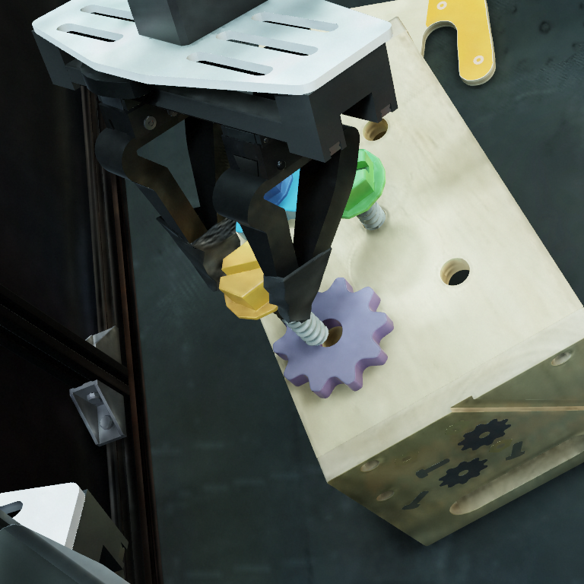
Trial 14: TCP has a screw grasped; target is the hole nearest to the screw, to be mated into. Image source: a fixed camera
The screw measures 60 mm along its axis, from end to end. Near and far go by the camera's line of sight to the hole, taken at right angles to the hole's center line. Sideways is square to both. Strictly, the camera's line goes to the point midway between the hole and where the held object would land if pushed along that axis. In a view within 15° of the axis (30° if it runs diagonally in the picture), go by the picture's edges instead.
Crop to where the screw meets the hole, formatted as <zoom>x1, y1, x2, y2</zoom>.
<zoom>270, 290, 370, 390</zoom>
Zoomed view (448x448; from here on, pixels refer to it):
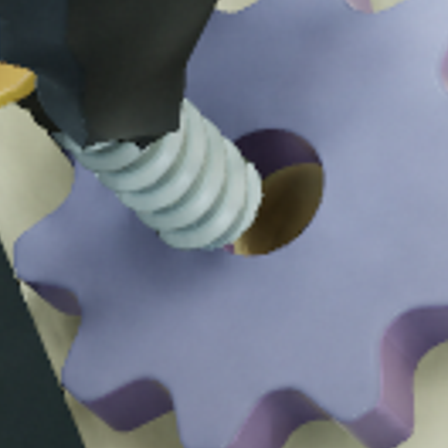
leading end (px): (213, 203)
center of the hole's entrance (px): (260, 191)
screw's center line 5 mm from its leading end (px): (189, 179)
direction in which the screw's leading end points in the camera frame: [0.49, 0.49, 0.72]
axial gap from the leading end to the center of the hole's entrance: 2.0 mm
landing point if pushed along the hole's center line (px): (222, 210)
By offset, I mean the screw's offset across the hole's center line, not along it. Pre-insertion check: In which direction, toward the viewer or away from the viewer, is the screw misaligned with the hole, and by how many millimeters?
Away from the viewer, 1.7 mm
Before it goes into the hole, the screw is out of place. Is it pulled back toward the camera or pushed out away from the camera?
Pushed out
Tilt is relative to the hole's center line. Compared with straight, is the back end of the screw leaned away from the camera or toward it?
Away from the camera
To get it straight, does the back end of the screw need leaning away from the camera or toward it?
Toward the camera
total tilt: 7 degrees
